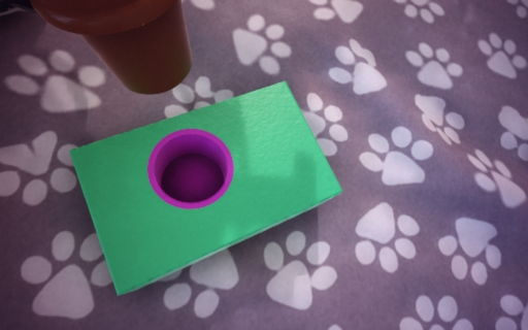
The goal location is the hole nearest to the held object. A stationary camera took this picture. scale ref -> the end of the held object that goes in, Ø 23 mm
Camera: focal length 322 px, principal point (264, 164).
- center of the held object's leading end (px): (156, 66)
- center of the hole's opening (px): (191, 167)
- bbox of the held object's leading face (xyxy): [118, 38, 193, 97]
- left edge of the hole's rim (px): (154, 173)
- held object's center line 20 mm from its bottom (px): (125, 2)
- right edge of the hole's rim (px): (227, 161)
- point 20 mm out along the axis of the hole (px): (189, 146)
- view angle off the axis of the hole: 18°
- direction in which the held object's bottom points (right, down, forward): [0.02, 0.40, 0.92]
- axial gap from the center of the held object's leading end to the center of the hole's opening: 30 mm
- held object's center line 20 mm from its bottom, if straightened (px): (143, 10)
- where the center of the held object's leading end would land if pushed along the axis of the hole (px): (167, 117)

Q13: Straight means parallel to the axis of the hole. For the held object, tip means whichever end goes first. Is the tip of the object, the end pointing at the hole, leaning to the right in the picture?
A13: Yes

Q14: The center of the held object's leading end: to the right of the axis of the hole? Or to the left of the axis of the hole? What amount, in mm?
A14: left, 5 mm

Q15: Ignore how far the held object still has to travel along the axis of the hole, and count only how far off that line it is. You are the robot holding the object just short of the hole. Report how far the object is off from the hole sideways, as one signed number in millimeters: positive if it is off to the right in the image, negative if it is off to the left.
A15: -5 mm

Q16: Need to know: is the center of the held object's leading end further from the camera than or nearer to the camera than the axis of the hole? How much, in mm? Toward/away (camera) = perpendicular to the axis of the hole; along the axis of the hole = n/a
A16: further, 20 mm

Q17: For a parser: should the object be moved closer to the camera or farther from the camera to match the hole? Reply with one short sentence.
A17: It should be moved closer to the camera.

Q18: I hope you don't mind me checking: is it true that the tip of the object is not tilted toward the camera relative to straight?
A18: No

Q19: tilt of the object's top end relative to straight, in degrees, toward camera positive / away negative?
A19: -8°
